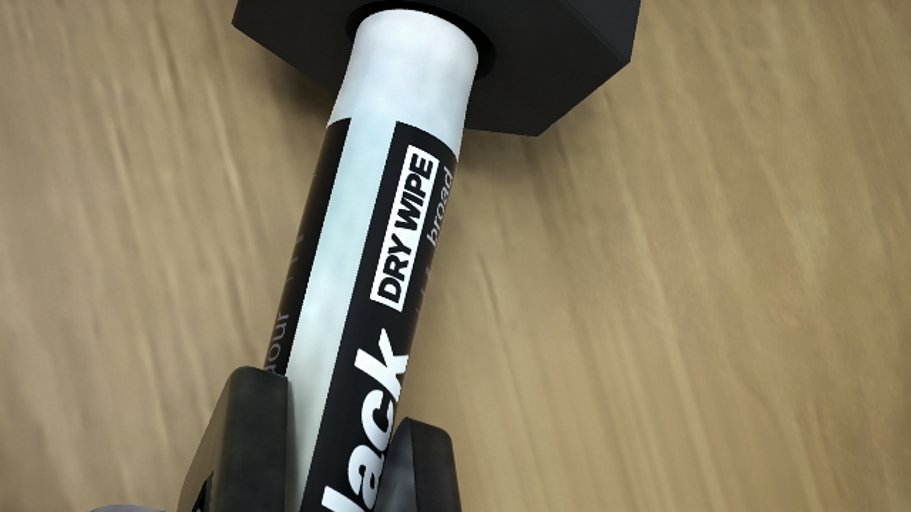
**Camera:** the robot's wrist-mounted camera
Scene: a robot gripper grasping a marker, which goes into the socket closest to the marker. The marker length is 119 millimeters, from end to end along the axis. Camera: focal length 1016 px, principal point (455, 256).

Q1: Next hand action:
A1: Tilt the marker's rear end 3° away from the viewer, pivoting on its leading end. Shift the marker 6.4 mm away from the viewer. Then slide it straight in.
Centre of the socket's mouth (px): (420, 45)
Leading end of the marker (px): (418, 45)
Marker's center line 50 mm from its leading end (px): (337, 363)
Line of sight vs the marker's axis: 58°
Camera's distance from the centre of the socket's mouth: 16.2 cm
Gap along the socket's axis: 3.7 mm
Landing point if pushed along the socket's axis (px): (423, 24)
